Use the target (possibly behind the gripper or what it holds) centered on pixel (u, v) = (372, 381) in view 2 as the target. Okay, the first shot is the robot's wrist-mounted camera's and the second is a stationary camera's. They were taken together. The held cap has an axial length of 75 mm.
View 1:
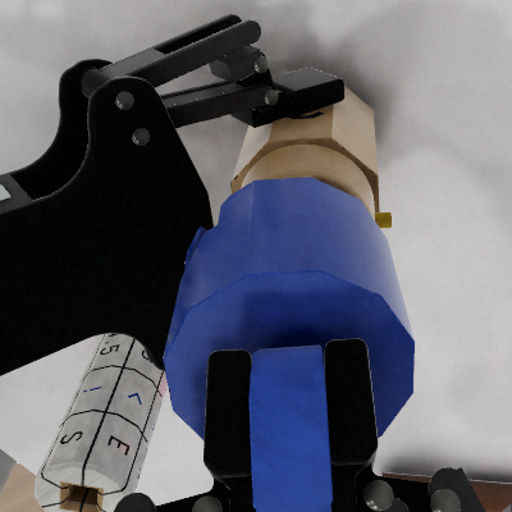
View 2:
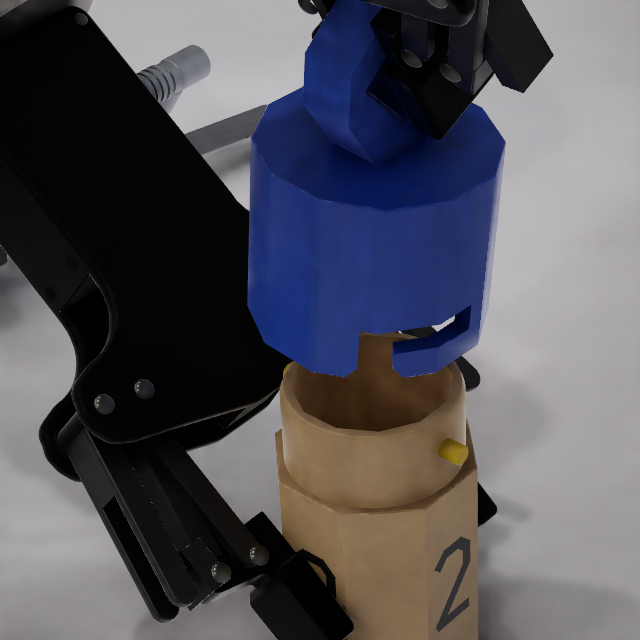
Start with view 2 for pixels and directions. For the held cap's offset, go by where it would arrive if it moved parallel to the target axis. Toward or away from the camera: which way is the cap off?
Away from the camera
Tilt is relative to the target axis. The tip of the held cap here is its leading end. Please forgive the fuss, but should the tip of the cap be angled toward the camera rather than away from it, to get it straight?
Yes
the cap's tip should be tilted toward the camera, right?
yes
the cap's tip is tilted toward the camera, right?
no
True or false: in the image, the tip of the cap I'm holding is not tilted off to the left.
False
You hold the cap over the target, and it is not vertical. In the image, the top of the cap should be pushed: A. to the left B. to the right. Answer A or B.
A
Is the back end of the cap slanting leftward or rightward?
It slants rightward.
